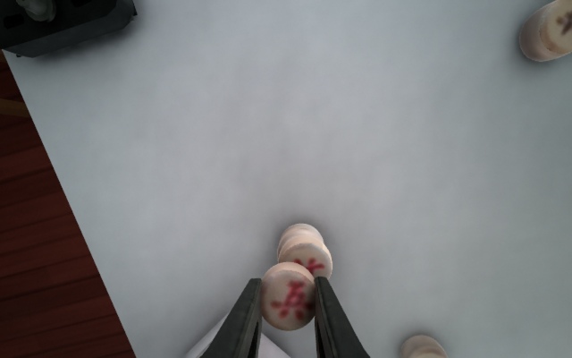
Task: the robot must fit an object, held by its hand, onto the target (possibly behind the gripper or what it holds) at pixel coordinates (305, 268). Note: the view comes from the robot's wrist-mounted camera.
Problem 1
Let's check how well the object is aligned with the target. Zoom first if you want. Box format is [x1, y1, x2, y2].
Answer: [230, 190, 380, 340]
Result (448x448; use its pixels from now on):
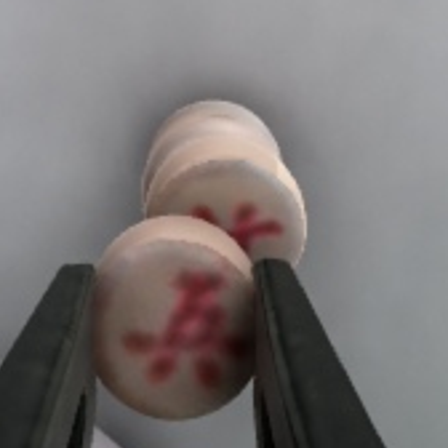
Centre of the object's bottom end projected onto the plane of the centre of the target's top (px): x=175, y=281
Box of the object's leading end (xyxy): [92, 212, 258, 380]
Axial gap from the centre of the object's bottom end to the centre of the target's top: 4 mm
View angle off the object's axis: 26°
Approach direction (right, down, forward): [0.02, -0.14, 0.99]
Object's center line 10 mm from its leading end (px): x=173, y=332
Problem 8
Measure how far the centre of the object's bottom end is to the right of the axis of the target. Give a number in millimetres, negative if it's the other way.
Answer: -9
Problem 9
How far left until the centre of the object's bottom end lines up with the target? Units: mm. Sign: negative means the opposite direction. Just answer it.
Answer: -9
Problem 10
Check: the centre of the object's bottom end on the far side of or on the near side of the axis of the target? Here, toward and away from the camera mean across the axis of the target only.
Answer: Far side
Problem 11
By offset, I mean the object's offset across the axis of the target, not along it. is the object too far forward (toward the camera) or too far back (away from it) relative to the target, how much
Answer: too far back, 8 mm
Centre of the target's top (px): x=226, y=235
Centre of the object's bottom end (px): x=175, y=296
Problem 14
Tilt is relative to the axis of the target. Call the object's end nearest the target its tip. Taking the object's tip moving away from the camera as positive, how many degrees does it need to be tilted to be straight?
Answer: -10°
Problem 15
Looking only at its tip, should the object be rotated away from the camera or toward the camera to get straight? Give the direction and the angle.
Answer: Toward the camera, 10°
